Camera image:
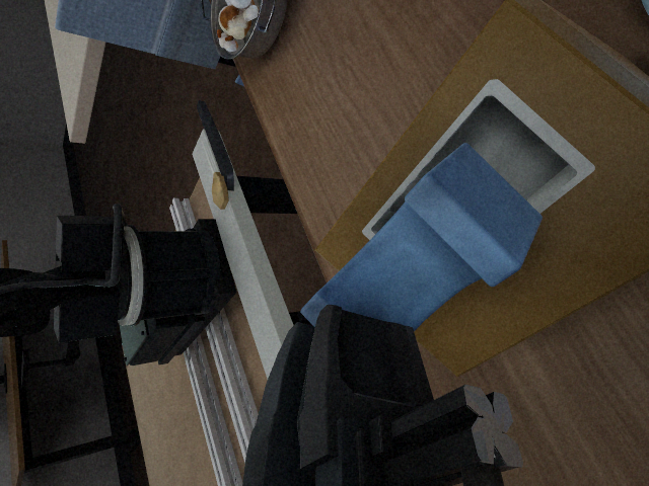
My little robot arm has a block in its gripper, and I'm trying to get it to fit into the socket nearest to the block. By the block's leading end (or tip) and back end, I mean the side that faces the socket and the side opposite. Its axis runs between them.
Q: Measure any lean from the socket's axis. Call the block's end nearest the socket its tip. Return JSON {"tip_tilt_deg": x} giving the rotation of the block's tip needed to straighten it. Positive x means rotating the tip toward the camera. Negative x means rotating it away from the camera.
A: {"tip_tilt_deg": 5}
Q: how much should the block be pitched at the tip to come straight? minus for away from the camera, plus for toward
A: +5°
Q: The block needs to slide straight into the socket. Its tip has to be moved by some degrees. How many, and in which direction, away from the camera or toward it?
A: 5 degrees, toward the camera.
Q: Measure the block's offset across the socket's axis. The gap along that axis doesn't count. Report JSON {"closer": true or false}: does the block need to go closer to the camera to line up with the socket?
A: {"closer": true}
